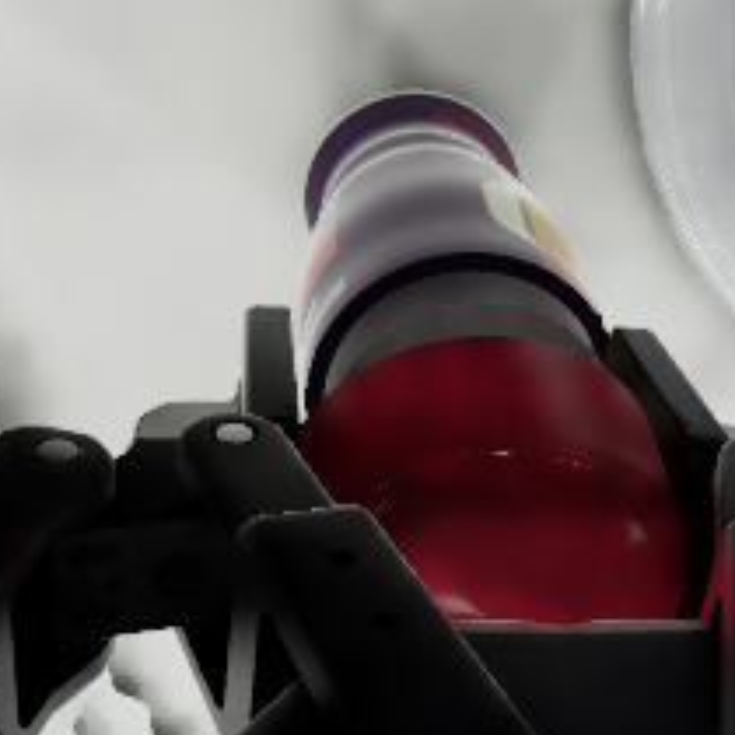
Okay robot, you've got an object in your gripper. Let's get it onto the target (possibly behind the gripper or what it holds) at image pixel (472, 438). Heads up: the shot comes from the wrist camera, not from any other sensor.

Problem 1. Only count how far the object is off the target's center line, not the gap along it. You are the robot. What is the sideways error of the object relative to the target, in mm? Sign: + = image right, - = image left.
-2 mm
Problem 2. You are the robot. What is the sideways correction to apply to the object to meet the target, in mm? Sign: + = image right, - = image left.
+2 mm
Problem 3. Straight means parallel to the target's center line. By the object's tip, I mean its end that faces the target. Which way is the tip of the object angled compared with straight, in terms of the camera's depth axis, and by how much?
Toward the camera, 8°
